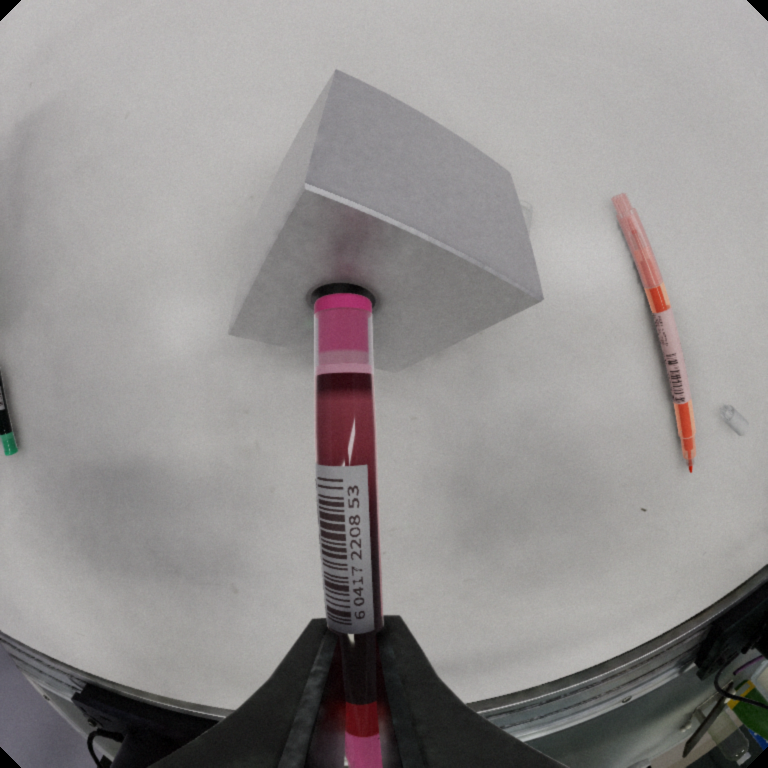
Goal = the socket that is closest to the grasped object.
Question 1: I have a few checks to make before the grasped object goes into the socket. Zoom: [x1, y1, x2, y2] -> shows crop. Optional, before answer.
[180, 190, 470, 480]
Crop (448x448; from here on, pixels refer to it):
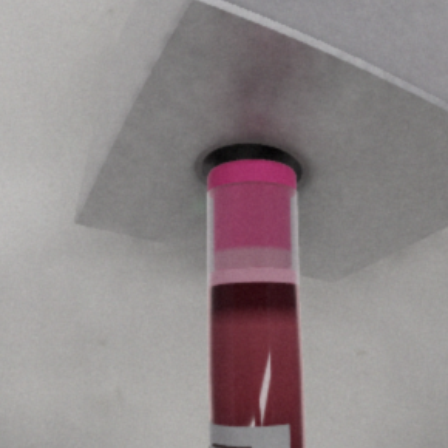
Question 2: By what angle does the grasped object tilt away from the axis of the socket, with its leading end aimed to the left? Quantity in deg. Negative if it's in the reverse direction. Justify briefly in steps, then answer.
Leading end at [251, 171]
20 mm back along its center line: [255, 354]
If it were straight, that would be at [240, 349]
The difference has a component of 15.2 px to the right
At about 9.8 px/mm, that's 15.2 / 9.8 = 1.6 mm
Its tail end leans asin(1.6 / 20) = 5° that way, so its leading end points to the left
=> 5
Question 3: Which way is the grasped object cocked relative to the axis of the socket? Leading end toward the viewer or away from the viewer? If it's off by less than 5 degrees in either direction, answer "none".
Toward
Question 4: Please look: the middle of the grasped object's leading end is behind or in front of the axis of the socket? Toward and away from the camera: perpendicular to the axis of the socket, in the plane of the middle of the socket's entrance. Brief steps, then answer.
Leading end at [251, 171], socket at [251, 171]
Gap along the axis ≈ 2.6 mm
Pushed straight in, it lands at [253, 151]
Its miss has a component of 19.8 px toward the viewer
Scale that way ≈ 4.54 px/mm
Offset = 19.8 / 4.54 = 4.4 mm
=> In front
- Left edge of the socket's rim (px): [201, 168]
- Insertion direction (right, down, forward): [0.01, -0.95, 0.31]
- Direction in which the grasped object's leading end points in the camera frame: [-0.03, -1.00, 0.07]
